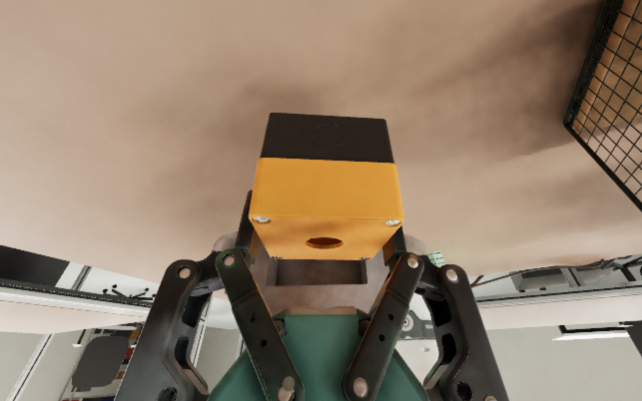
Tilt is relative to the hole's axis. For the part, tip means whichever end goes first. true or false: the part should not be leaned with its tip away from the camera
true
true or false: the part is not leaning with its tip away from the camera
false
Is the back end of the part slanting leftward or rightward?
It slants rightward.
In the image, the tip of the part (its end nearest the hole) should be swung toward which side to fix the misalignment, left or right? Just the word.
right
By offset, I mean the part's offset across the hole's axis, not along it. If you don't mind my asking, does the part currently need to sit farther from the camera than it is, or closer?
closer
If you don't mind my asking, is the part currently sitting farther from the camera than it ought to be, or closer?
farther
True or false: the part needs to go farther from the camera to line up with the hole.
False
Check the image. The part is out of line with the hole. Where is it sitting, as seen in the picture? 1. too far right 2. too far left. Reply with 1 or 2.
1
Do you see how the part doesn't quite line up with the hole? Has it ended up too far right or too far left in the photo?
It's ended up too far right.
